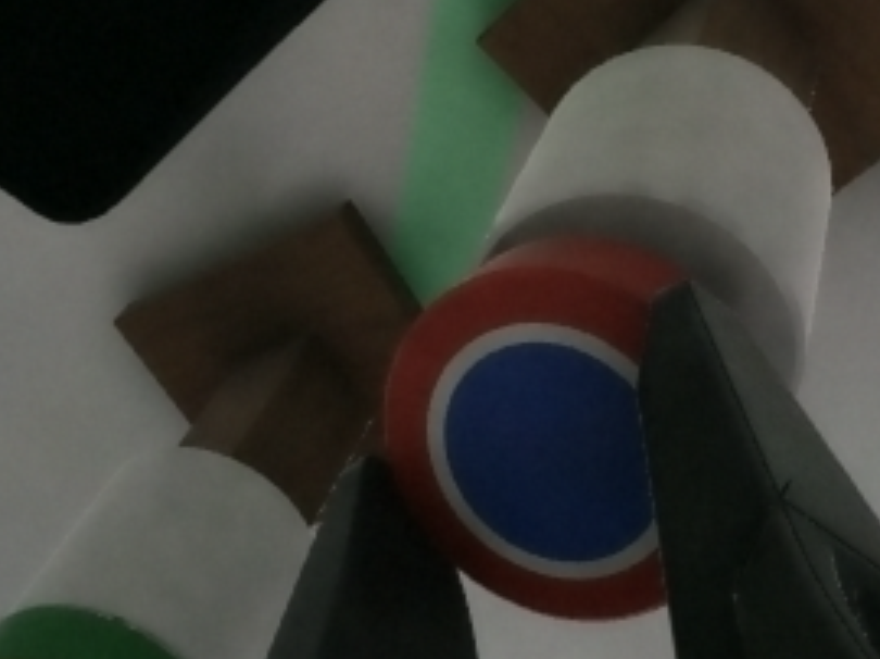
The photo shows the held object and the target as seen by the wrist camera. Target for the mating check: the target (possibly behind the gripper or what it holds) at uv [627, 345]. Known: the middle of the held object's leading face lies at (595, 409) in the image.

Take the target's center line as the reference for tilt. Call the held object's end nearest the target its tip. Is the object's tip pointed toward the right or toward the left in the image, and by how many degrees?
Toward the right, 11.6°
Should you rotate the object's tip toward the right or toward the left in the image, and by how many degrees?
Toward the left, 11.6°
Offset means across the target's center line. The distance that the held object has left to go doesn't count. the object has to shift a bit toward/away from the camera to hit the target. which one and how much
toward, 4.7 mm
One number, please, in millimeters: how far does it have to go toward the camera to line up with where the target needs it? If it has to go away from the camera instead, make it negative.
+4.7 mm
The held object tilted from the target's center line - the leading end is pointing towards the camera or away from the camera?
Away
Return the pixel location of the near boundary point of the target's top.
(679, 195)
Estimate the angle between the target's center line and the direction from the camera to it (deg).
33.7
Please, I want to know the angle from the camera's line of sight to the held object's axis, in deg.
30.3
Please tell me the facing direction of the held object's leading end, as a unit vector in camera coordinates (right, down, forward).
[0.38, -0.37, 0.85]
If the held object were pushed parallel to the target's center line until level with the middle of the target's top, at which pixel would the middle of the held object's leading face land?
(607, 374)
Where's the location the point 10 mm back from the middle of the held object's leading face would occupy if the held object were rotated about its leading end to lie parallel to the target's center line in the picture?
(576, 461)
